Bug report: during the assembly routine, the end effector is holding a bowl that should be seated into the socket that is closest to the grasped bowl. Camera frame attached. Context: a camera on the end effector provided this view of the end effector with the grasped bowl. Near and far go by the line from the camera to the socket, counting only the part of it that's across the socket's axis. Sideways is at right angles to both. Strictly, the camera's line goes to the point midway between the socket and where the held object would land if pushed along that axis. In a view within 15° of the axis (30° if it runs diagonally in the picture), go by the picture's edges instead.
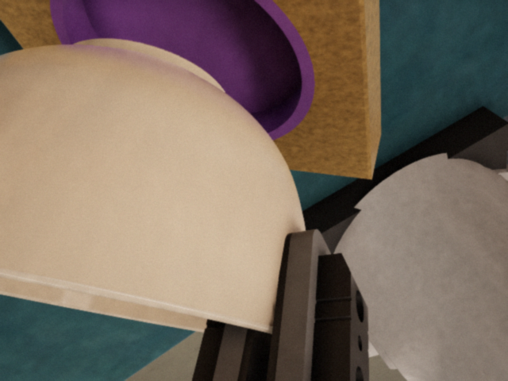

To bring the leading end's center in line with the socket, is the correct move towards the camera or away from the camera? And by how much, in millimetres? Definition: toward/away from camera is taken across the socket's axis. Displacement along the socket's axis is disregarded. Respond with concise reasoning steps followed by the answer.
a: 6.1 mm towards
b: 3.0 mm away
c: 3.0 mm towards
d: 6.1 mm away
Leading end at (146, 88), socket at (181, 64)
Gap along the axis ≈ 18.7 mm
Pushed straight in, it lands at (168, 44)
Its miss has a component of 11.9 px towards the camera
Scale that way ≈ 1.95 px/mm
Offset = 11.9 / 1.95 = 6.1 mm
Answer: d
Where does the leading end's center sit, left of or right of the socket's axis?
left
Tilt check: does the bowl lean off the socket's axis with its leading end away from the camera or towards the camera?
towards
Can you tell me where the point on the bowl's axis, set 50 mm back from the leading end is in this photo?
(102, 252)
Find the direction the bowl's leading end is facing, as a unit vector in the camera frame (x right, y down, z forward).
[0.17, -0.94, 0.30]
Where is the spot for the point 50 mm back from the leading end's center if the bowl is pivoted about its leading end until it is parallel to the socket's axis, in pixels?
(72, 237)
